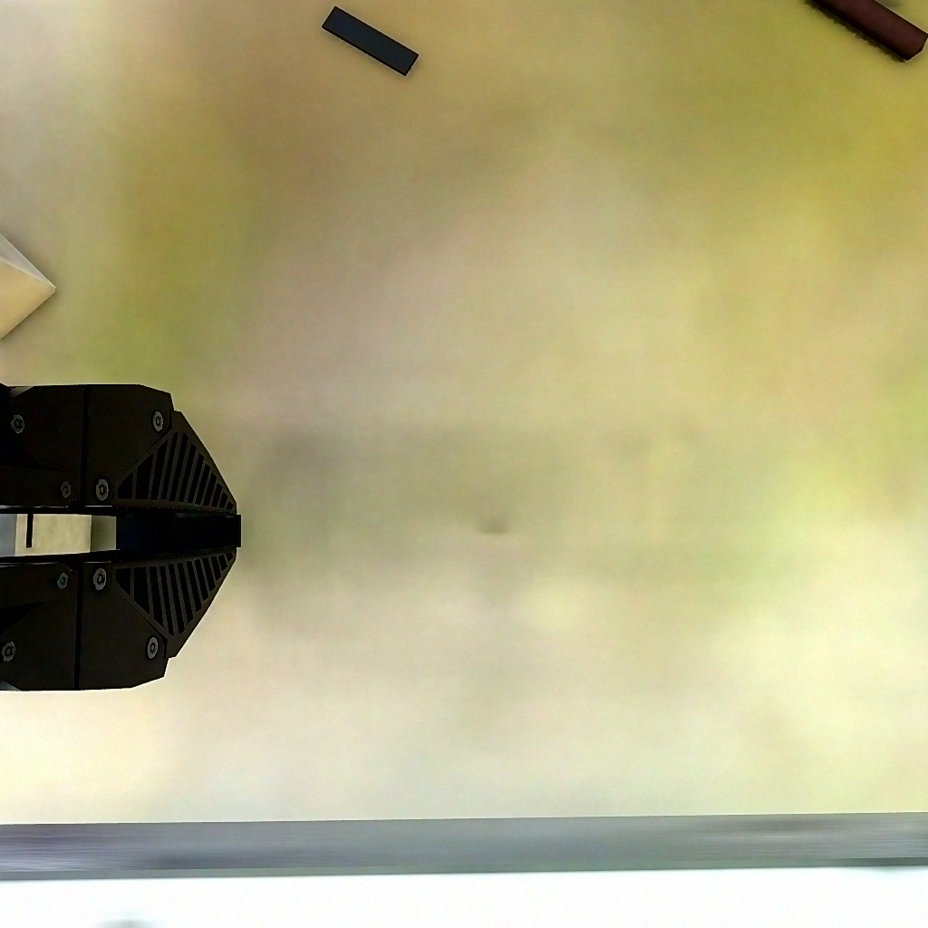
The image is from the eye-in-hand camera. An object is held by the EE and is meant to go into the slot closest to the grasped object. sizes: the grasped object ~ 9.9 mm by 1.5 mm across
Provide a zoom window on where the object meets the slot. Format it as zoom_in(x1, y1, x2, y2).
zoom_in(0, 410, 270, 680)
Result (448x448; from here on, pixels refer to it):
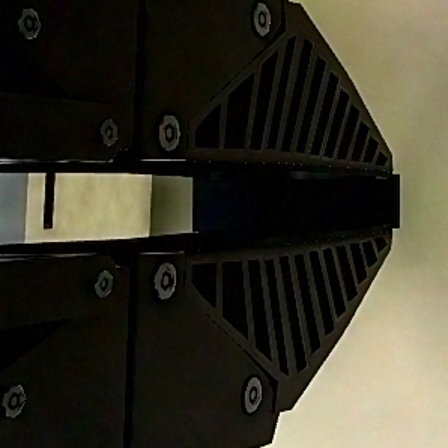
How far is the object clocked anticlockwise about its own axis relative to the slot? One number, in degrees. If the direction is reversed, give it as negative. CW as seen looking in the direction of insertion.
1
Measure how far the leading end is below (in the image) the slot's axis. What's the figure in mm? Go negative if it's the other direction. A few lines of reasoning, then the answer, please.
Leading end at (194, 204), slot at (49, 194)
Gap along the axis ≈ 28.5 mm
Pushed straight in, it lands at (36, 204)
Its miss has a component of 9.8 px toward the bottom of the picture
Scale that way ≈ 5.45 px/mm
Offset = 9.8 / 5.45 = 1.8 mm
Final answer: 1.8
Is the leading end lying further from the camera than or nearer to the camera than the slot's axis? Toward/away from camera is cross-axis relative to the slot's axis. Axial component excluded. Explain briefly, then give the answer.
Leading end at (194, 204), slot at (49, 194)
Gap along the axis ≈ 28.5 mm
Pushed straight in, it lands at (36, 204)
Its miss has a component of 12.7 px nearer to the camera
Scale that way ≈ 3.35 px/mm
Offset = 12.7 / 3.35 = 3.8 mm
Final answer: nearer
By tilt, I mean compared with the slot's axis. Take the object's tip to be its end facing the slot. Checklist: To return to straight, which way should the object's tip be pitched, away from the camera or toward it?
The tip should be pitched 3° toward the camera.
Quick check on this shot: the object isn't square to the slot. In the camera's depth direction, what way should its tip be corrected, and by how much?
Toward the camera, 3°
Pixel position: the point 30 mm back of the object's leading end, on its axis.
(356, 201)
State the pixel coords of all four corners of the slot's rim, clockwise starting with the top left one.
(46, 165), (55, 165), (52, 224), (43, 224)
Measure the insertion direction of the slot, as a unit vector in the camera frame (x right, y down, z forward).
[-1.00, 0.00, -0.03]
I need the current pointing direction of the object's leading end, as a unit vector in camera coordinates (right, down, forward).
[-1.00, 0.02, 0.03]
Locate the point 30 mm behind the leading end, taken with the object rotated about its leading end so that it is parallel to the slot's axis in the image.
(359, 204)
